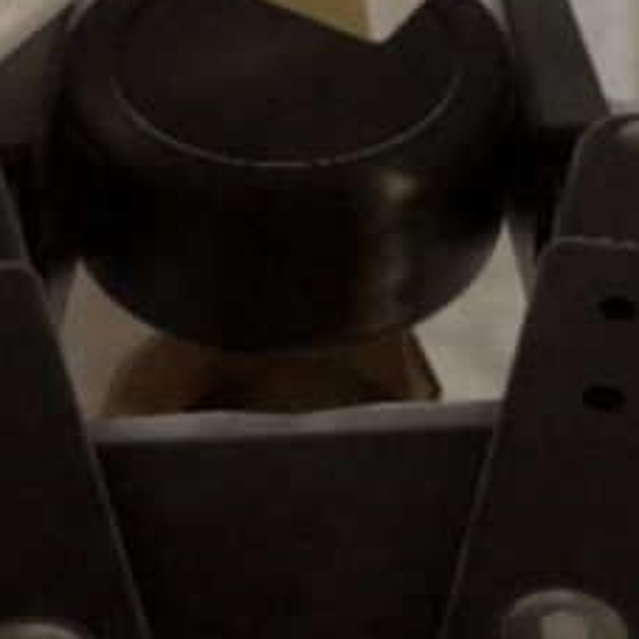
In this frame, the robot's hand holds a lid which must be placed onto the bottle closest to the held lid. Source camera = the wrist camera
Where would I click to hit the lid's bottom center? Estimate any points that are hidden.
x=289, y=197
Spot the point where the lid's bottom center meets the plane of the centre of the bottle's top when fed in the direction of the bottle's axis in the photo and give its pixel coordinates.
x=322, y=353
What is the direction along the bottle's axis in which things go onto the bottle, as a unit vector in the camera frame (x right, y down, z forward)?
[0.08, 0.74, 0.67]
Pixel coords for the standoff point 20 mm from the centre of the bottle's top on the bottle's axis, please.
x=236, y=297
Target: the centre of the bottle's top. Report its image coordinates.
x=266, y=413
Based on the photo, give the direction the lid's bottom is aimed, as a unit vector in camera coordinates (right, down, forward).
[-0.04, 0.81, 0.58]
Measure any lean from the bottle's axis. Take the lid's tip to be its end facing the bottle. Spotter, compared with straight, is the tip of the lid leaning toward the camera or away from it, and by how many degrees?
Toward the camera, 5°
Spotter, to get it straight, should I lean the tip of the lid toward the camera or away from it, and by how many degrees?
Away from the camera, 5°
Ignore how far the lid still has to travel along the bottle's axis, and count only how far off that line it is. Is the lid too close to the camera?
No.
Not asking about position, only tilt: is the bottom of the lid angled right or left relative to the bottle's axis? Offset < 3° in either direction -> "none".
left
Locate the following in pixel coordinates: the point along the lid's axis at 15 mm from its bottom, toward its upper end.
x=286, y=80
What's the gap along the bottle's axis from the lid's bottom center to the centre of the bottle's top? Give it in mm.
26.1 mm
